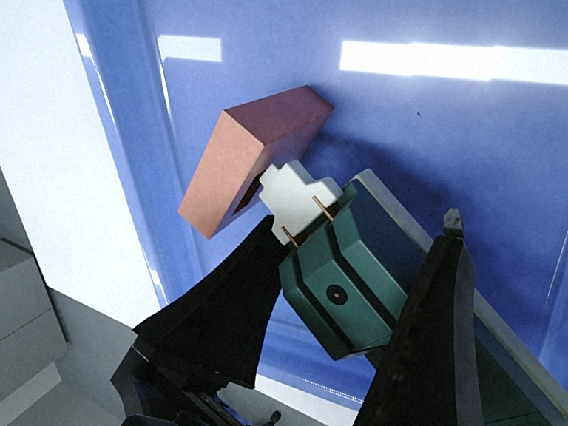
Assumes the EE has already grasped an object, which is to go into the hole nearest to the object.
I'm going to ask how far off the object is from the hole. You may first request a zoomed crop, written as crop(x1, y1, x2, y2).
crop(170, 90, 450, 370)
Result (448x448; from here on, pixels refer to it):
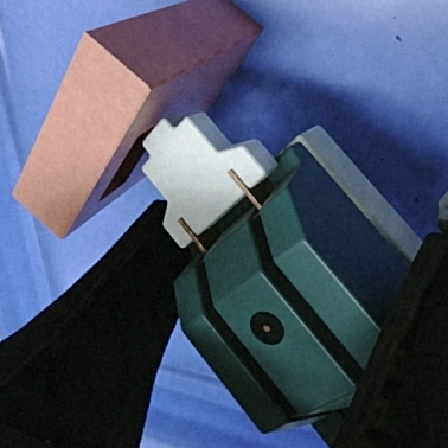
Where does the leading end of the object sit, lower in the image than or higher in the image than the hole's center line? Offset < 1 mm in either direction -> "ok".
higher
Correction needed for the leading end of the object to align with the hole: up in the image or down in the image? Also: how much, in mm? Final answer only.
down, 11.5 mm
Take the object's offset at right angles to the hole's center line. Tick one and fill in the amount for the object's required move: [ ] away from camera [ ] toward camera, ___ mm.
Away from camera, 10.6 mm
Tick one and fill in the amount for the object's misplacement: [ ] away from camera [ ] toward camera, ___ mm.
Toward camera, 10.6 mm
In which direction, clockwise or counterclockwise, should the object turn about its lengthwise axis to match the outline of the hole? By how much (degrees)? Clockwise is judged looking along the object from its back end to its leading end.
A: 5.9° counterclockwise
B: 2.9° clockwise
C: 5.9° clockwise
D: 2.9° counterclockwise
D
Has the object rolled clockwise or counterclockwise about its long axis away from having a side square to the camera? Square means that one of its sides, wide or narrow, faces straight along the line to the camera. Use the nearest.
counterclockwise
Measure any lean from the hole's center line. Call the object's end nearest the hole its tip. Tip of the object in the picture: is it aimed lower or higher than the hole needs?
higher
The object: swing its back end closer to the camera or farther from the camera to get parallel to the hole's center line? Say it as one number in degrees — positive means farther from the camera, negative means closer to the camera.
3.2
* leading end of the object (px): (160, 127)
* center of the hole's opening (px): (130, 161)
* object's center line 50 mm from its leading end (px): (294, 289)
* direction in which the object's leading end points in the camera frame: [-0.63, -0.77, 0.14]
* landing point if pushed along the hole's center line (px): (154, 121)
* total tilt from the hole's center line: 10.1°
